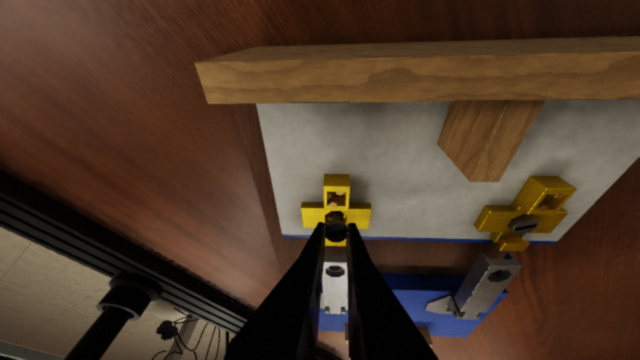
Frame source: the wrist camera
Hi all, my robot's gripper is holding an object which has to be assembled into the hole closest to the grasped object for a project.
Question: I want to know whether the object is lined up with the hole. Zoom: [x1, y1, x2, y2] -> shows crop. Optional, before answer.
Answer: [300, 190, 400, 290]
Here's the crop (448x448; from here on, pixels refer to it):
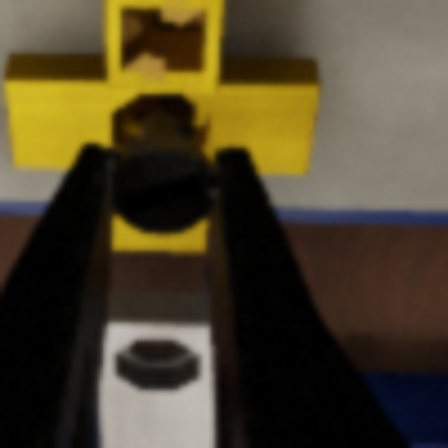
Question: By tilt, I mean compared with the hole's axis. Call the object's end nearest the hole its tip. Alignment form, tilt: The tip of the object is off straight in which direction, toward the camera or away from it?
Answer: The tip is off straight by 13.8° away from the camera.
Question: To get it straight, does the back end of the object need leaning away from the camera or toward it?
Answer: Away from the camera
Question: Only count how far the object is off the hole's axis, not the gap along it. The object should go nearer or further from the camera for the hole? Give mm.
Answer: Further, 1.9 mm.
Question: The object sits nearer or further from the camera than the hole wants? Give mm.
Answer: Nearer, 1.9 mm.
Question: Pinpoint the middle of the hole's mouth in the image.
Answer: [160, 128]
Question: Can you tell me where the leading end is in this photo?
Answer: [159, 122]
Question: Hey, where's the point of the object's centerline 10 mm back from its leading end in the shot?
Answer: [161, 159]
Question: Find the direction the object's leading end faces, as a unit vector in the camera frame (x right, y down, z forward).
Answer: [0.05, -0.37, 0.93]
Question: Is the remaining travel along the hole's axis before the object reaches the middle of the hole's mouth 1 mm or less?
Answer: Yes
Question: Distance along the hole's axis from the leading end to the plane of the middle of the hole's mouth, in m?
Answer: 0.0005 m
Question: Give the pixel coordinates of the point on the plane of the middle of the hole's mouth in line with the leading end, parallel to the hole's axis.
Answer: [159, 120]
